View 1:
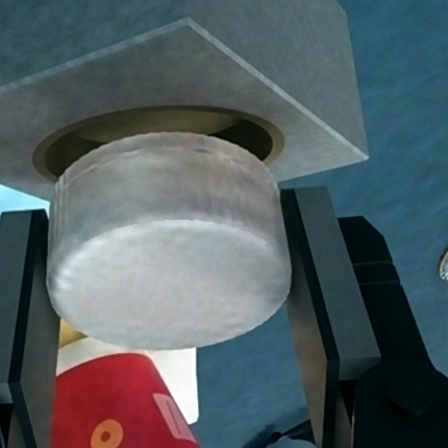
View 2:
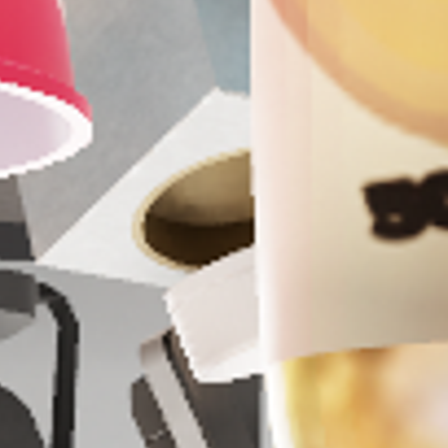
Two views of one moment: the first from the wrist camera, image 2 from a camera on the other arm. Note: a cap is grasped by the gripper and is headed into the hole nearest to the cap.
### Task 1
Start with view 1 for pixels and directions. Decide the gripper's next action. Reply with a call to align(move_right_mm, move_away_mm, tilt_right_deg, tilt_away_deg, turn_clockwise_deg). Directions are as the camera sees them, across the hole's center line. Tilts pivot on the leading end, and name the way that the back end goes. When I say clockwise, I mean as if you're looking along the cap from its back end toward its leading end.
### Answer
align(-0.3, 2.3, 0, 21, 0)
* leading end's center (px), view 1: (163, 208)
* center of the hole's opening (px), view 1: (158, 156)
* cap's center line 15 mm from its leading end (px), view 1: (168, 283)
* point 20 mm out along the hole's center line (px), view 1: (166, 267)
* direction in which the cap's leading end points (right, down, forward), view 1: [-0.02, -0.77, 0.64]
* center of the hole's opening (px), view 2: (248, 210)
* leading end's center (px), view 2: (264, 261)
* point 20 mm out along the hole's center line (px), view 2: (272, 300)
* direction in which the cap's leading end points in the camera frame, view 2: [-0.36, -0.93, 0.10]
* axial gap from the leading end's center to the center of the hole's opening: 10 mm
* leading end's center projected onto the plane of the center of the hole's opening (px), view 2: (252, 216)
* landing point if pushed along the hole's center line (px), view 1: (159, 151)
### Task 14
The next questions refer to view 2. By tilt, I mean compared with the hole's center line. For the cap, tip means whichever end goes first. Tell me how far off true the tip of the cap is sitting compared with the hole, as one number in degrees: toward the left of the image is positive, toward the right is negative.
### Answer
6°
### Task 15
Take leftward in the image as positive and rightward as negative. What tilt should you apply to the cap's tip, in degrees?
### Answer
-6°
